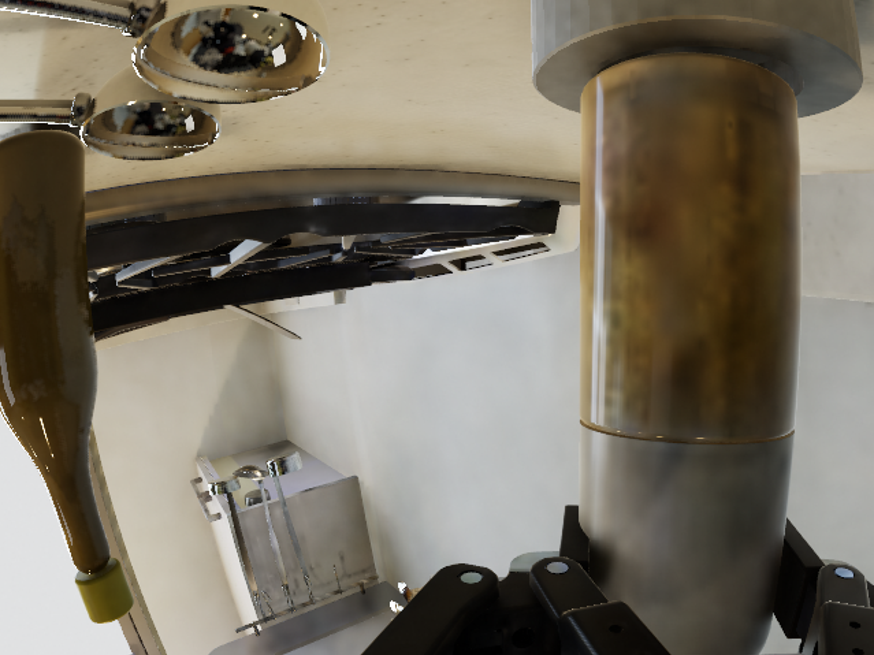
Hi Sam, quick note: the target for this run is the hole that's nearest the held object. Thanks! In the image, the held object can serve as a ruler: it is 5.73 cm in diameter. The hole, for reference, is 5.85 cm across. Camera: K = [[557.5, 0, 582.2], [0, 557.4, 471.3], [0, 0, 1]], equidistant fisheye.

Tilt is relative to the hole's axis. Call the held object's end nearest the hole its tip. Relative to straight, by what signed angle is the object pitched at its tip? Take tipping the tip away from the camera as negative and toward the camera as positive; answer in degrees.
-5°
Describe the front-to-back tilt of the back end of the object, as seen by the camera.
Leaning toward the camera
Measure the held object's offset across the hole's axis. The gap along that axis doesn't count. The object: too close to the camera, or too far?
Too close
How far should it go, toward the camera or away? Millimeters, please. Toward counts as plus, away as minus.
-5 mm
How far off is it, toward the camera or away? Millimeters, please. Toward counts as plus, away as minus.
+5 mm
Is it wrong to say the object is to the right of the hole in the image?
Yes
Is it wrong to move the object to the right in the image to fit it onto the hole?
No
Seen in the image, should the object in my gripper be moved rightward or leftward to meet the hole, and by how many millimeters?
Rightward, 3 mm
